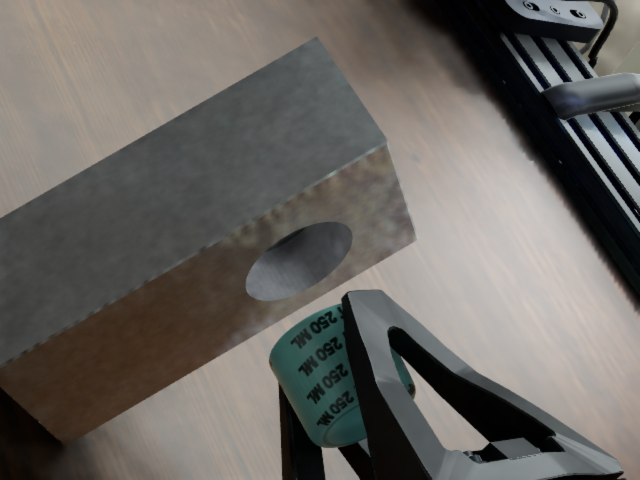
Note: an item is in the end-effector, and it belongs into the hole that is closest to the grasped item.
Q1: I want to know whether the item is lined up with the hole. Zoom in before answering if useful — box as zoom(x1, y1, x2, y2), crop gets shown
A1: zoom(70, 120, 390, 440)
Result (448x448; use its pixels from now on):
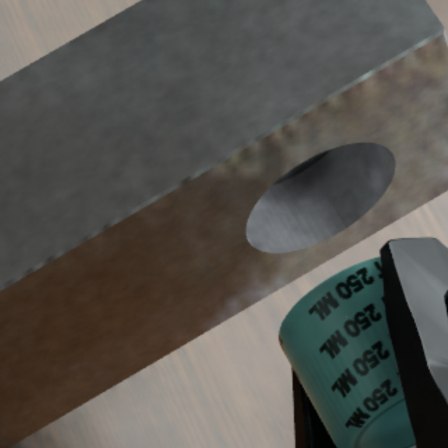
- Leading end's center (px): (351, 299)
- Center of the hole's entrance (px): (321, 198)
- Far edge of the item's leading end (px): (369, 327)
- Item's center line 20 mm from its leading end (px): (396, 383)
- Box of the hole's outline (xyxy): [245, 142, 395, 252]
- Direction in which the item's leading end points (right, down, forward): [-0.43, -0.78, 0.45]
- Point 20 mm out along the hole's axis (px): (368, 275)
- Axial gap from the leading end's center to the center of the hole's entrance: 22.1 mm
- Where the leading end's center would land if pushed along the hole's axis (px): (300, 214)
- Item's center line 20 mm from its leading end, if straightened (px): (400, 380)

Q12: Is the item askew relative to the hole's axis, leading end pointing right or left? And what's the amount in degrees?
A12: Right, 3 degrees

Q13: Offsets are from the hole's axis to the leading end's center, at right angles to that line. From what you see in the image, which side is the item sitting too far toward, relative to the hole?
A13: The left

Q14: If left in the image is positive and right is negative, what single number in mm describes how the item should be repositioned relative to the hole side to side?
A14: -5.2 mm

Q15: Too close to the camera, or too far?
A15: Too far.
